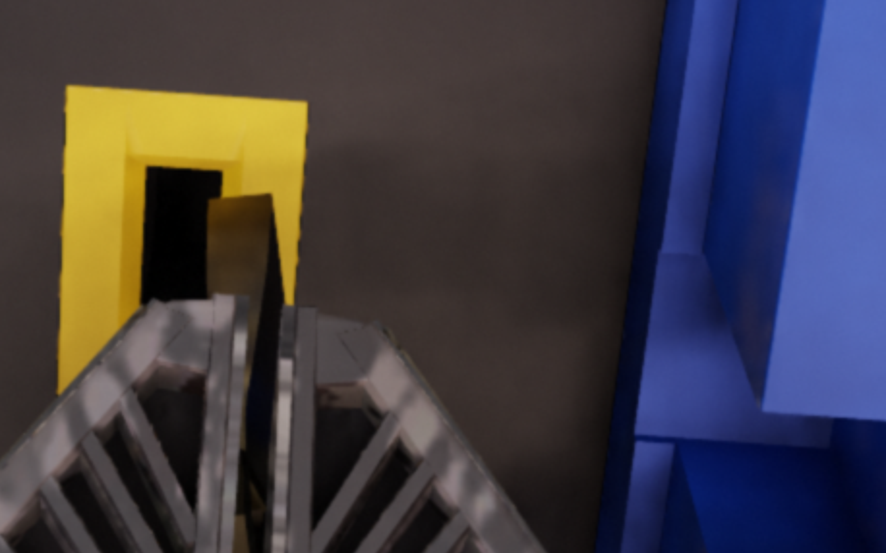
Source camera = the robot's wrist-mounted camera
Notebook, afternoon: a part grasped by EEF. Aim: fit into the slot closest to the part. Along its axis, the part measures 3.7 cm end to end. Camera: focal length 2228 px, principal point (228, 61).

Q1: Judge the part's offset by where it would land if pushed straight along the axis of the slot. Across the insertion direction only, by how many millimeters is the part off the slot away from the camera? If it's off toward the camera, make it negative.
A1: -5.4 mm

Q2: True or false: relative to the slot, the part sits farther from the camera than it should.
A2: False

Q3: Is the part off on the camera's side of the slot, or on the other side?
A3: the camera's side

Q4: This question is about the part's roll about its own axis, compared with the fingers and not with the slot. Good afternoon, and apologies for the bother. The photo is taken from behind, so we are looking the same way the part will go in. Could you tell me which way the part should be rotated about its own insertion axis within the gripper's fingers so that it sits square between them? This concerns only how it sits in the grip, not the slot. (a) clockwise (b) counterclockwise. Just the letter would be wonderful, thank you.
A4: a

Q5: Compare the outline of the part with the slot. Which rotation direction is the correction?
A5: Clockwise

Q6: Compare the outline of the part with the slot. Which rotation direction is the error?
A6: Counterclockwise

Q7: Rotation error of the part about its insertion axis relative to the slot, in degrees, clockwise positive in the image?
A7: -10

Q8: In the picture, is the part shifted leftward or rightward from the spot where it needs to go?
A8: It's shifted rightward.
